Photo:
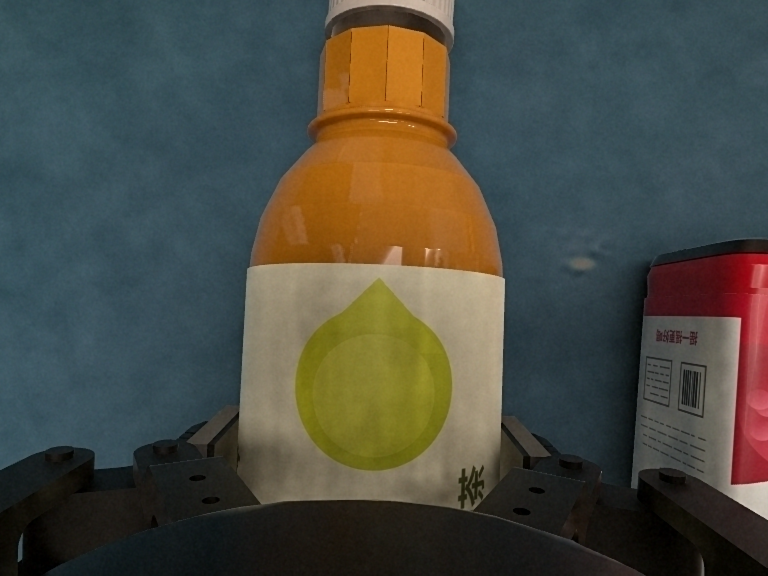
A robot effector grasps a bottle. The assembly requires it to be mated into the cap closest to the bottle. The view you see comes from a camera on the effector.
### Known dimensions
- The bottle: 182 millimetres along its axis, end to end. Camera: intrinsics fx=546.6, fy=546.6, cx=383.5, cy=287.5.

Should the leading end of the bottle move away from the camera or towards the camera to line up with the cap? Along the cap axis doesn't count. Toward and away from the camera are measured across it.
Away
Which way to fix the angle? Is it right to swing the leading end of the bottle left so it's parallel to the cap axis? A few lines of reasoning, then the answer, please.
Leading end at [385, 60]
50 mm back along its center line: [378, 241]
If it were straight, that would be at [372, 241]
The difference has a component of 6.0 px right
At about 3.72 px/mm, that's 6.0 / 3.72 = 1.6 mm
Its tail end leans asin(1.6 / 50) = 2° that way, so its leading end points left
Answer: No
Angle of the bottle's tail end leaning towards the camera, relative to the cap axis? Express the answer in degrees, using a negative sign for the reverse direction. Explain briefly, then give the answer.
Leading end at [385, 60]
50 mm back along its center line: [378, 241]
If it were straight, that would be at [372, 241]
The difference has a component of 0.3 px towards the camera
At about 0.49 px/mm, that's 0.3 / 0.49 = 0.6 mm
Its tail end leans asin(0.6 / 50) = 1° that way, so its leading end points away from the camera
Answer: 1
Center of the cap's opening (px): [388, 41]
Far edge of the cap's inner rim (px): [386, 67]
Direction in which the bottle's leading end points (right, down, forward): [0.04, -1.00, 0.06]
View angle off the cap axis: 63 degrees
